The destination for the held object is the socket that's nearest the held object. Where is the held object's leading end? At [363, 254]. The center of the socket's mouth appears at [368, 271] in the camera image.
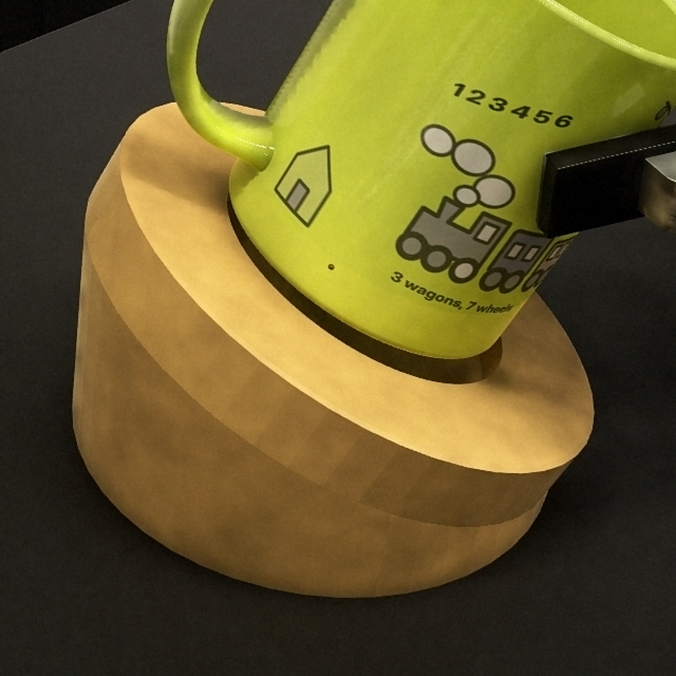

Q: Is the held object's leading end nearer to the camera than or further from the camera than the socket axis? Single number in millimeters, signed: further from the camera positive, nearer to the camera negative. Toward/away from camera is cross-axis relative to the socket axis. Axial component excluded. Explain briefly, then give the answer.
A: Leading end at [363, 254], socket at [368, 271]
Gap along the axis ≈ 2.4 mm
Pushed straight in, it lands at [359, 261]
Its miss has a component of 3.2 px further from the camera
Scale that way ≈ 1.55 px/mm
Offset = 3.2 / 1.55 = 2.1 mm
So: 2.1

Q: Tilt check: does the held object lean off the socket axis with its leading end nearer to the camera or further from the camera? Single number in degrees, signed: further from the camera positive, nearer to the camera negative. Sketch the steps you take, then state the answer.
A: If it were straight, the held object would be seen about 66° from end-on
It's seen about 65° from end-on
Its rear end leans 66 - 65 = 1° nearer to the camera, so its leading end points further from the camera
So: 1

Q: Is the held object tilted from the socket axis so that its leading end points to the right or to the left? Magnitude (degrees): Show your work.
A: Leading end at [363, 254]
50 mm back along its center line: [464, 106]
If it were straight, that would be at [466, 107]
The difference has a component of 2.0 px to the left
At about 3.94 px/mm, that's 2.0 / 3.94 = 0.5 mm
Its rear end leans asin(0.5 / 50) = 1° that way, so its leading end points to the right
So: right, 1 degree

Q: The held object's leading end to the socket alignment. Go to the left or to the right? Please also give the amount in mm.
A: right, 3.5 mm
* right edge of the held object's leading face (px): [492, 342]
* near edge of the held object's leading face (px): [322, 312]
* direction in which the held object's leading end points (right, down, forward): [-0.50, 0.73, 0.46]
